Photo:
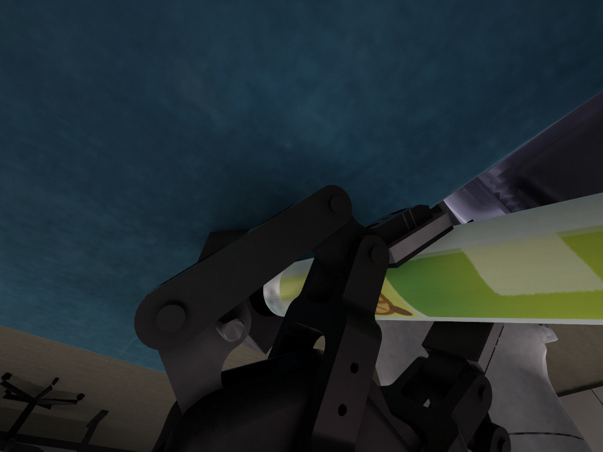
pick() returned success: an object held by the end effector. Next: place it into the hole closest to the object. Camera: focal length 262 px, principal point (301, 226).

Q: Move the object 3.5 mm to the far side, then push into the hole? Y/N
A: No. That move goes the wrong way. Swing the object's rear end 3° toward the bottom of the picture and 3° to the near side, pivoting on its leading end. Move the object 3.5 mm to the near side. Then slide it straight in.
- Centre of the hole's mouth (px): (270, 291)
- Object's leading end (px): (282, 290)
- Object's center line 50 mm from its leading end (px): (332, 285)
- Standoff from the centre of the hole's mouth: 11.2 mm
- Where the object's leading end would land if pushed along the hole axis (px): (274, 290)
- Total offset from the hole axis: 3.5 mm
